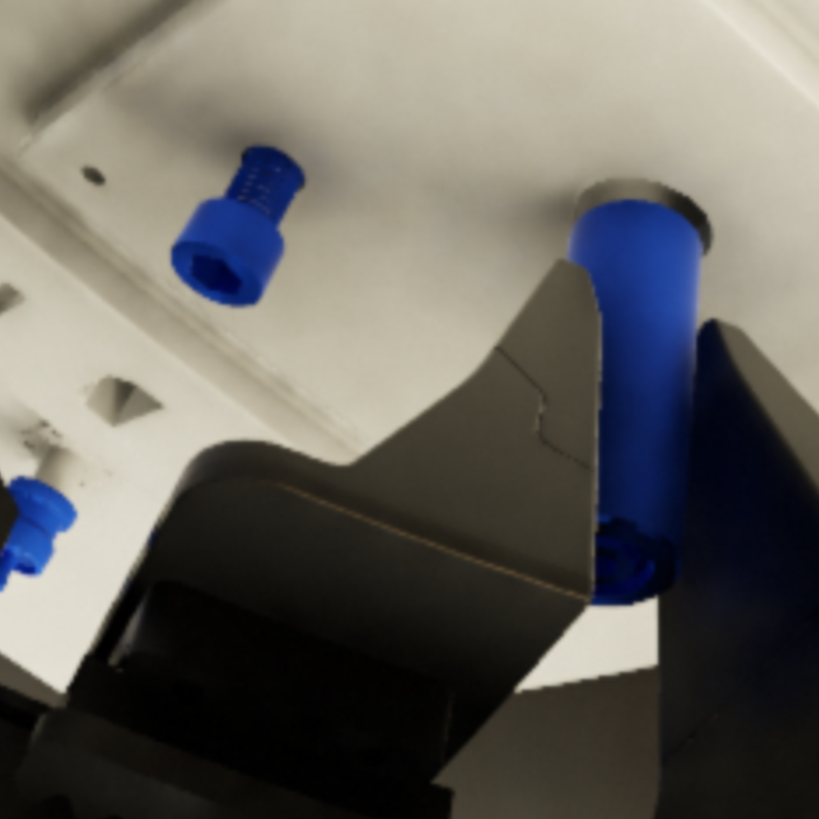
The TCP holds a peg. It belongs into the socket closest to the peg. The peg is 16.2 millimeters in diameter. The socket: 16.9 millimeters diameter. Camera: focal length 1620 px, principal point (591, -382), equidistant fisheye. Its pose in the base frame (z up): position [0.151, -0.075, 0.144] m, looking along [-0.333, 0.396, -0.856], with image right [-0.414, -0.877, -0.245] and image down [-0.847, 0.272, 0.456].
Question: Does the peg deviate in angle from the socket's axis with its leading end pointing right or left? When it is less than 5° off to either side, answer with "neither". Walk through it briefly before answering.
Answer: Leading end at (635, 246)
30 mm back along its center line: (614, 430)
If it were straight, that would be at (572, 443)
The difference has a component of 36.1 px right
At about 9.26 px/mm, that's 36.1 / 9.26 = 3.9 mm
Its tail end leans asin(3.9 / 30) = 7° that way, so its leading end points left
So: Left
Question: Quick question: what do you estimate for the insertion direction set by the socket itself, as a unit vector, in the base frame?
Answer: [0.00, 0.00, -1.00]
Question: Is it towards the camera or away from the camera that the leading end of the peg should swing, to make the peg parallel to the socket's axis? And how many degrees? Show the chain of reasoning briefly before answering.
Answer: Leading end at (635, 246)
30 mm back along its center line: (614, 430)
If it were straight, that would be at (572, 443)
The difference has a component of 20.7 px towards the camera
At about 4.72 px/mm, that's 20.7 / 4.72 = 4.4 mm
Its tail end leans asin(4.4 / 30) = 8° that way, so its leading end points away from the camera
So: Towards, 8°
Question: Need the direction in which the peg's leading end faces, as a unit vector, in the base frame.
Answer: [-0.05, 0.19, -0.98]
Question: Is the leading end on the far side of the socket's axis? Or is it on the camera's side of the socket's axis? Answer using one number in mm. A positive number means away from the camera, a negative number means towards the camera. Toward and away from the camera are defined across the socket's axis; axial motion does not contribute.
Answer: 0.2
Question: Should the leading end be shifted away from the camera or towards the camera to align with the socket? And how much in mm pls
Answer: Towards, 0.2 mm
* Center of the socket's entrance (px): (642, 226)
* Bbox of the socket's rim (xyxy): [574, 179, 711, 271]
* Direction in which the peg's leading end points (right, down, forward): [0.09, -0.36, 0.93]
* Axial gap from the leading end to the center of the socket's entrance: 3.1 mm
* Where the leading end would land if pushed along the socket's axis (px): (640, 227)
